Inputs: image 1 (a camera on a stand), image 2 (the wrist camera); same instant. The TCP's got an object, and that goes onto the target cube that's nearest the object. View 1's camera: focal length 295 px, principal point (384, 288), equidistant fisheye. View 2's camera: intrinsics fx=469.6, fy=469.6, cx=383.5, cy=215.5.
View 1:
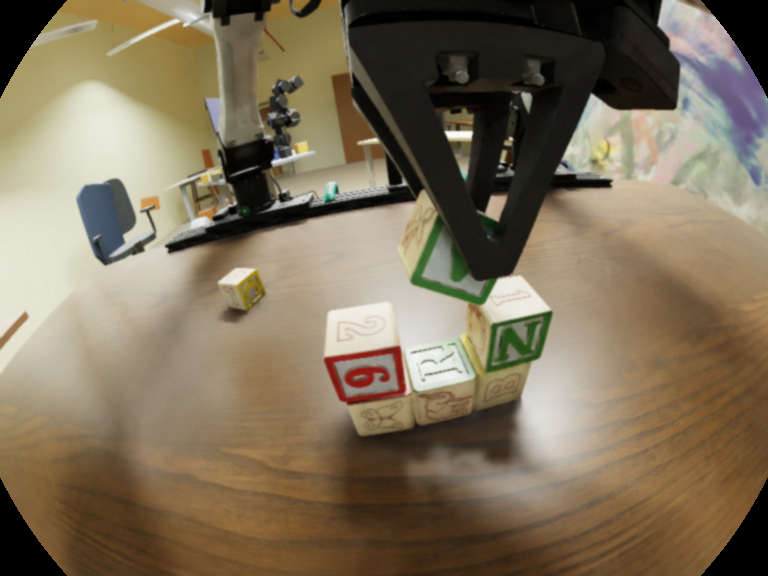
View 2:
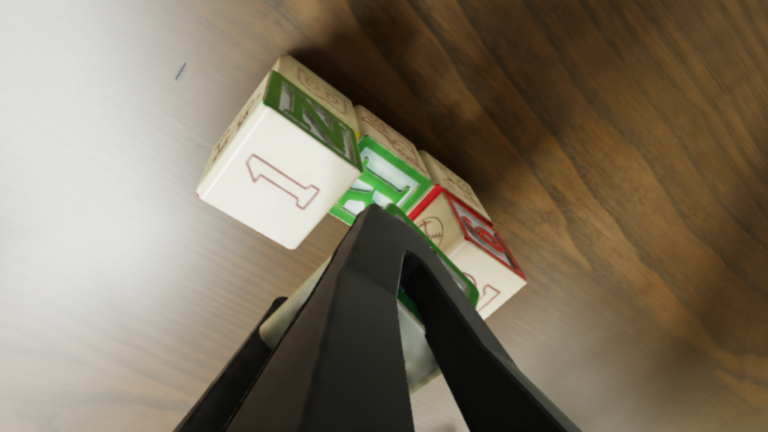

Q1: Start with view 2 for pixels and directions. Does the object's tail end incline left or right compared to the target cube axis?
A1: left

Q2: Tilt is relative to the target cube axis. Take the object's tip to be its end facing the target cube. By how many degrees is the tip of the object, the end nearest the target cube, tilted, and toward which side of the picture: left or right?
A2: 22° to the right

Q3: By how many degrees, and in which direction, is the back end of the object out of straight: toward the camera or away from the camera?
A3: 20°, toward the camera

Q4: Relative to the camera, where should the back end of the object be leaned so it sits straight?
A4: Away from the camera

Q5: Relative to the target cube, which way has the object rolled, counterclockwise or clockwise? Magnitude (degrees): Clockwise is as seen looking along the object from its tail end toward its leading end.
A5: 2 degrees clockwise

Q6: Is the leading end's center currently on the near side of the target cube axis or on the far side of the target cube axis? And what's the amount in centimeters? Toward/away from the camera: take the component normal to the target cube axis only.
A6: 0.04 cm to the near side
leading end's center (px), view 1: (436, 279)
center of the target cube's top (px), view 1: (438, 362)
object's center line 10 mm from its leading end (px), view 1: (447, 255)
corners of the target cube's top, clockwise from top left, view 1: (402, 347), (458, 335), (478, 378), (413, 393)
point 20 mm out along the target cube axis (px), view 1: (437, 331)
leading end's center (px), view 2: (395, 282)
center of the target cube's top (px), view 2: (372, 192)
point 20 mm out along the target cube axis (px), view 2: (380, 225)
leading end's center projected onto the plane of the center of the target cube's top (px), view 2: (373, 191)
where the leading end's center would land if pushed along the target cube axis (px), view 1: (438, 362)
